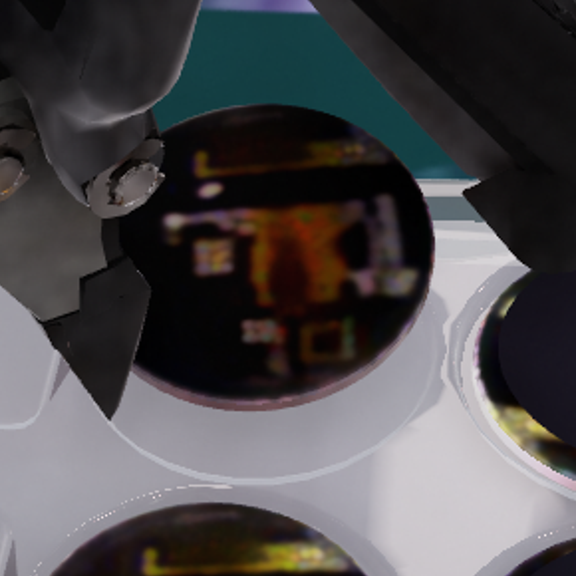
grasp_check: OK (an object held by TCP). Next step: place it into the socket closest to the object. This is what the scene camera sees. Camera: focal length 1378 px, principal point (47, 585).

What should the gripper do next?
Swing the object's top 13° away from the viewer, pivoting on its bottom. Then guide it straight in.
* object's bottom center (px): (254, 259)
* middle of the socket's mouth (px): (257, 340)
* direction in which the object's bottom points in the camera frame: [0.15, 0.36, 0.92]
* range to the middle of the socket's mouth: 19.9 cm
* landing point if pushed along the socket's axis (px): (254, 339)
